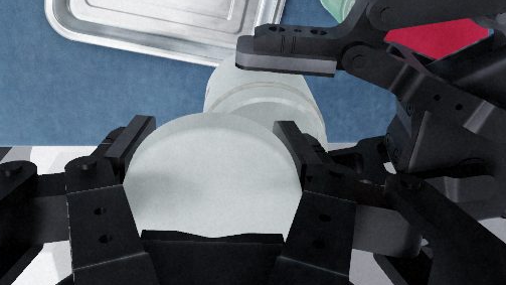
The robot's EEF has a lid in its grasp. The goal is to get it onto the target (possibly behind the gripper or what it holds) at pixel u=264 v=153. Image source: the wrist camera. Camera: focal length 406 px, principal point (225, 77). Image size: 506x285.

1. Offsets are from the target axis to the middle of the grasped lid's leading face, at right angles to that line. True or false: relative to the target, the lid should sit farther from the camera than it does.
True
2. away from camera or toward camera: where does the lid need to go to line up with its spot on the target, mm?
away from camera, 2.1 mm
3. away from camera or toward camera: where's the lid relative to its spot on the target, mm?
toward camera, 2.1 mm
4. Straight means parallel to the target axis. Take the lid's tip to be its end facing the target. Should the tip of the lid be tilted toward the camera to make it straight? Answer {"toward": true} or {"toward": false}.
{"toward": true}
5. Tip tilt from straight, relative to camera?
2° away from the camera.
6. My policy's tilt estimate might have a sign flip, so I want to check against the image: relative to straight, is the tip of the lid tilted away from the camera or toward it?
The tip is tilted away from the camera.
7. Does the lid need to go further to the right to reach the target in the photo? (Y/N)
Y
